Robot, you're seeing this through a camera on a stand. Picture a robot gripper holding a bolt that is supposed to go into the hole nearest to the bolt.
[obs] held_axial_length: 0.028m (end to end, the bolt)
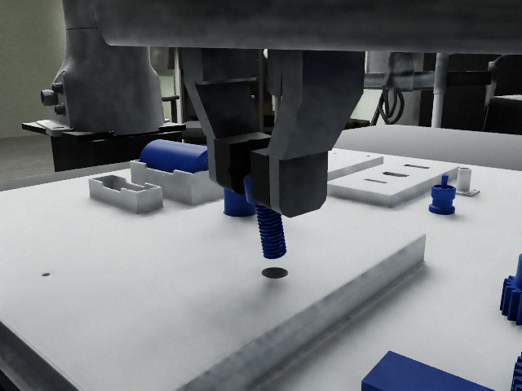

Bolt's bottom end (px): [275, 254]
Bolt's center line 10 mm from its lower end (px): [270, 227]
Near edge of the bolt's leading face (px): [275, 259]
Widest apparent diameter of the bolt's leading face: 24 px
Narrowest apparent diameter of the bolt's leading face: 10 px
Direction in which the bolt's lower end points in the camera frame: [0.15, 0.94, 0.32]
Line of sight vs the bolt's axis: 64°
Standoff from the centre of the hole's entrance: 7 mm
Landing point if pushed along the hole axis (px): [275, 273]
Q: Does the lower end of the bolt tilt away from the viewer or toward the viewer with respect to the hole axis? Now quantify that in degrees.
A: 4° away
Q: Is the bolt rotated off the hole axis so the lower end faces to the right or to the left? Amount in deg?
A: 8° right
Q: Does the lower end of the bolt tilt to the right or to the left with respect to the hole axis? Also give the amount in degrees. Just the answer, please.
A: 8° right
